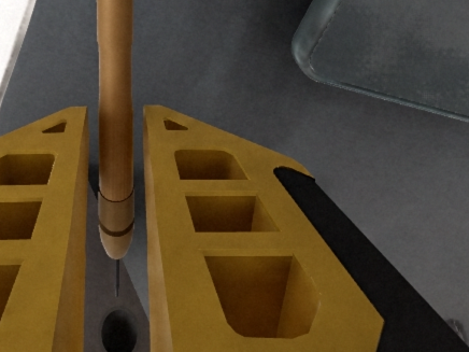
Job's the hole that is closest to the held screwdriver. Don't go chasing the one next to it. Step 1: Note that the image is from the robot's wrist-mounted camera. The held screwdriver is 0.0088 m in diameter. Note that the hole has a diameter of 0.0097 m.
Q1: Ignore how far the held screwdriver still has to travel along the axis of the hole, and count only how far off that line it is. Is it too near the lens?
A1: No
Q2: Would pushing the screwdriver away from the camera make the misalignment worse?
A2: Yes
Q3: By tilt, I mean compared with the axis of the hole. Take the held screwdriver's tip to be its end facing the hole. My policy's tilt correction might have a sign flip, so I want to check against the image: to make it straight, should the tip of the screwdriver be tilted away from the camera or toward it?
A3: The tip should be tilted away from the camera.
